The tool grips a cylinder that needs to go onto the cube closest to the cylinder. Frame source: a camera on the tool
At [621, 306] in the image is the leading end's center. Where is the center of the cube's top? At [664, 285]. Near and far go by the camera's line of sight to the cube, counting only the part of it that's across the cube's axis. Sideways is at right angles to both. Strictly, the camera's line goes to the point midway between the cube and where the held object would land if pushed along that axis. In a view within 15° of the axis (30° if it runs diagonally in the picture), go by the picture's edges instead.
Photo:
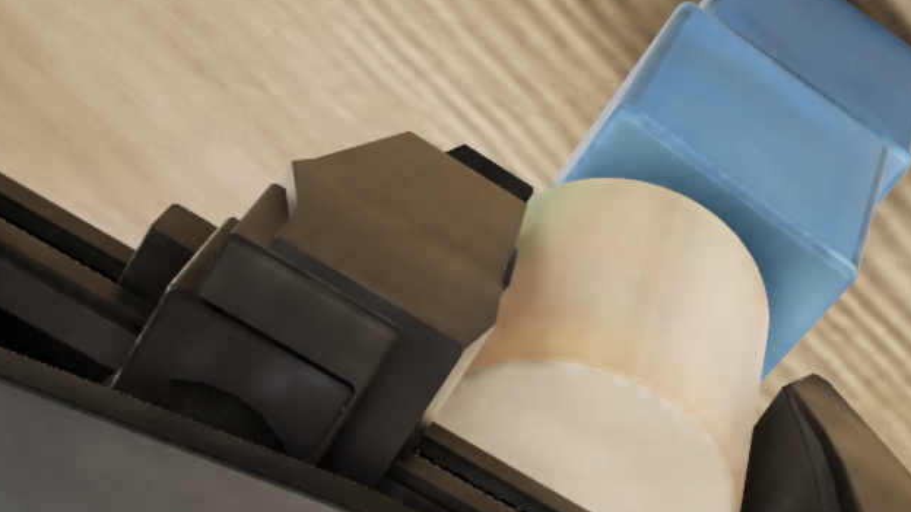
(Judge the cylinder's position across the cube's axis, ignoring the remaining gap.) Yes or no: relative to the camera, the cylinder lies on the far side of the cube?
No
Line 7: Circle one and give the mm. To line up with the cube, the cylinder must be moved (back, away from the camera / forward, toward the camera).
Back, away from the camera, 2 mm
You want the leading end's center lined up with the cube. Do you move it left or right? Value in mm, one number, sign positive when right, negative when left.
3
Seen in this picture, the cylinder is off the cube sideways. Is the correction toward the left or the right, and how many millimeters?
Toward the right, 3 mm
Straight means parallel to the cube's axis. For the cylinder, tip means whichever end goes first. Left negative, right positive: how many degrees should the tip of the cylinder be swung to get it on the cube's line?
5°
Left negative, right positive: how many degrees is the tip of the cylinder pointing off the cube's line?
-5°
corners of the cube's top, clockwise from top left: [620, 99], [864, 276], [703, 449], [478, 293]
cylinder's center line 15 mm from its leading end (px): [594, 397]
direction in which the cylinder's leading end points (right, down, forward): [0.13, -0.57, 0.81]
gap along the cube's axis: 9 mm
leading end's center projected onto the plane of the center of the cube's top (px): [643, 260]
